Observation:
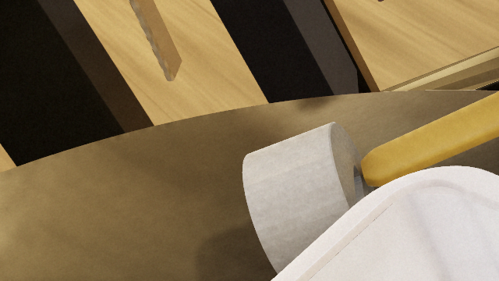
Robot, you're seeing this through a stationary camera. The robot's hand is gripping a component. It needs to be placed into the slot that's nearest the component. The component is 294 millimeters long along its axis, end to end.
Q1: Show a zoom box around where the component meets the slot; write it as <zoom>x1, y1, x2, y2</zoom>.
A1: <zoom>279, 61, 499, 281</zoom>
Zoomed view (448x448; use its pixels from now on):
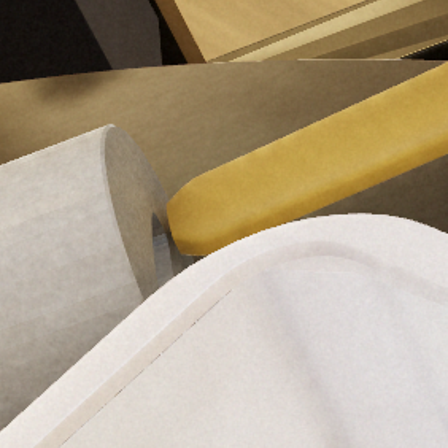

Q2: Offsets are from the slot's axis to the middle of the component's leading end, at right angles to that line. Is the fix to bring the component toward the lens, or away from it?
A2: Toward the lens, 9.2 mm.

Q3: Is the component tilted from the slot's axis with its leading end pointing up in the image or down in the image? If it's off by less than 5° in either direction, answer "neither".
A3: neither

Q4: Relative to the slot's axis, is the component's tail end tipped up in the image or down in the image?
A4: up

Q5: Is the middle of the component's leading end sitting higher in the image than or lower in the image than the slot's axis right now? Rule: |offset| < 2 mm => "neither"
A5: higher

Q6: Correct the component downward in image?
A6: Yes

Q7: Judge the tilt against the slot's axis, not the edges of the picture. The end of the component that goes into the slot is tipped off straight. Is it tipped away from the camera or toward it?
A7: toward

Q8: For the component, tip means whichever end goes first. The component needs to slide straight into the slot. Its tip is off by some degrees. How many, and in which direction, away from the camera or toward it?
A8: 3 degrees, toward the camera.

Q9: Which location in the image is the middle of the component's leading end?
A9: x=173, y=229

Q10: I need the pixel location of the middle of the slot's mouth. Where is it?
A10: x=163, y=261

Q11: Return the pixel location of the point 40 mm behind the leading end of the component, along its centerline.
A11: x=381, y=144

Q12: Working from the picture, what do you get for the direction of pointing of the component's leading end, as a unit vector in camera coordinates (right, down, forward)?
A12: [-0.90, 0.38, 0.21]

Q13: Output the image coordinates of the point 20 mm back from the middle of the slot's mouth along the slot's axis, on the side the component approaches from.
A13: x=268, y=223

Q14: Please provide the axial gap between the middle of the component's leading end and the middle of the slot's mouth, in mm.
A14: 1.9 mm

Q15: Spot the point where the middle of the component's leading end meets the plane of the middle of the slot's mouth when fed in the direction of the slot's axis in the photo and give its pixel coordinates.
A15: x=164, y=232

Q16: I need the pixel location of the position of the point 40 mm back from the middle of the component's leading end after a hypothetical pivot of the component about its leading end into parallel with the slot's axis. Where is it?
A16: x=383, y=152

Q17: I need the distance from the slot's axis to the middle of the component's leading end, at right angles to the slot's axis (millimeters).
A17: 10.3 mm
